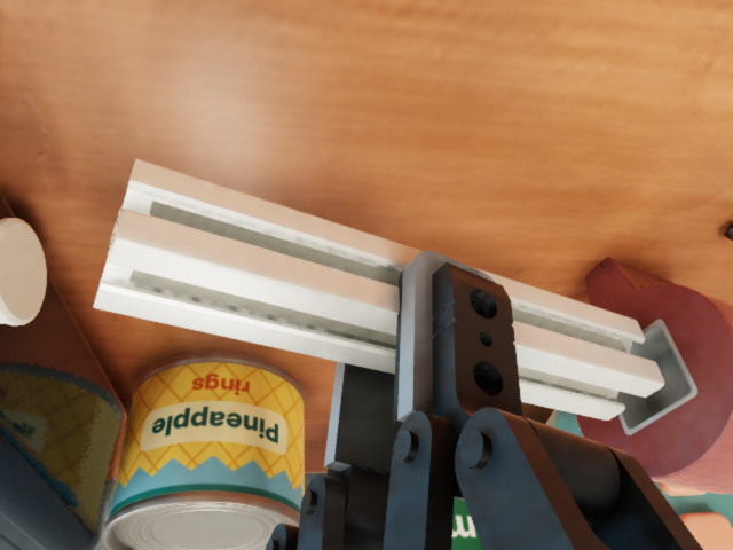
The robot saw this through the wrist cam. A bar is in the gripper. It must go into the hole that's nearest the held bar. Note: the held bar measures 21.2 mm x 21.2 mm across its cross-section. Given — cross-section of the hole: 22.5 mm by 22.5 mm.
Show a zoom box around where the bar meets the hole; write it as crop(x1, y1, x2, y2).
crop(433, 210, 733, 510)
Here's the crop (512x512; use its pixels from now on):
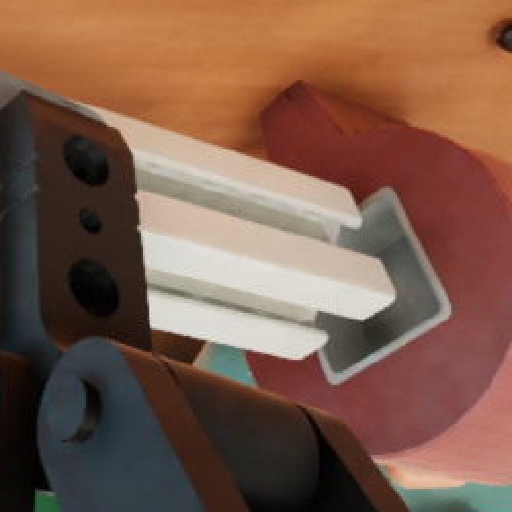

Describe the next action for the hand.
Move the bar 0.2 cm away from the viewer. Then push it straight in.
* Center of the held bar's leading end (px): [320, 273]
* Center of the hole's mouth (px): [360, 285]
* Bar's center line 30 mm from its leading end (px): [178, 234]
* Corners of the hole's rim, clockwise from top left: [289, 263], [386, 193], [444, 310], [334, 376]
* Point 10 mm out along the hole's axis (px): [317, 272]
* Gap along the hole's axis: 1.2 cm
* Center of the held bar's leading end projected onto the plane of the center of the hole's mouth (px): [370, 288]
